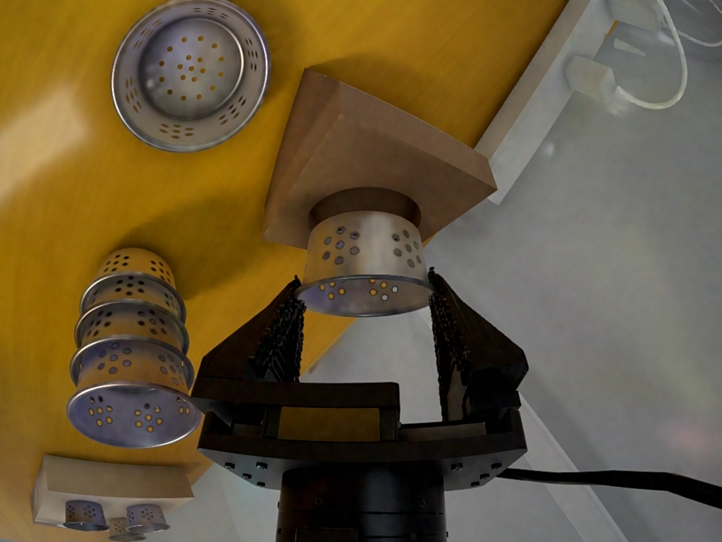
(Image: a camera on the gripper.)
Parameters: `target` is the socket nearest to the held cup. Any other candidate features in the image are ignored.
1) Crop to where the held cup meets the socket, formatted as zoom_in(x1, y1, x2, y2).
zoom_in(250, 110, 490, 350)
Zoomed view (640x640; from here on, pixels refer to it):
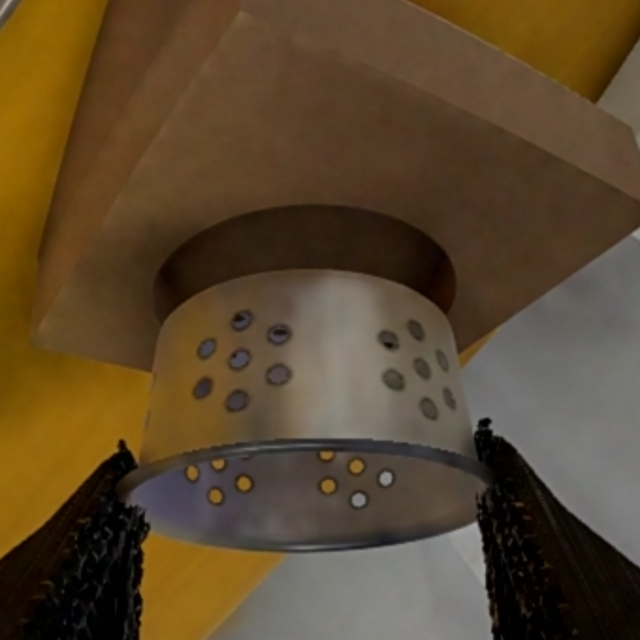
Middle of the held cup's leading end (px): (305, 339)
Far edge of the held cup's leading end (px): (308, 394)

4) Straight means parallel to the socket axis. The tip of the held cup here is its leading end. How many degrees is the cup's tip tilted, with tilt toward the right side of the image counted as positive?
2°

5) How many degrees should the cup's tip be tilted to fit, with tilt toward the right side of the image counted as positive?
-2°

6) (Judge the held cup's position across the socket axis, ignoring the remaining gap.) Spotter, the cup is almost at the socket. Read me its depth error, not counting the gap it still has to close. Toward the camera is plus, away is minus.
+6.3 mm
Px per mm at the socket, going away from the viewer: 2.5
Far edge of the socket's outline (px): (309, 373)
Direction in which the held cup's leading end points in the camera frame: [-0.02, -0.94, 0.35]

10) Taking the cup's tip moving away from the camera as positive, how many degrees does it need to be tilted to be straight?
5°

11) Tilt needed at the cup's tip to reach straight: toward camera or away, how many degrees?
Away, 5°
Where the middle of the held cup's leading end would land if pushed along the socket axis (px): (302, 285)
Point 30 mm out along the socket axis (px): (312, 425)
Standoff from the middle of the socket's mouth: 13.4 mm
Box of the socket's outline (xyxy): [152, 204, 455, 373]
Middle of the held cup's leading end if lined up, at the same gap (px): (308, 354)
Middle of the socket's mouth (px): (304, 301)
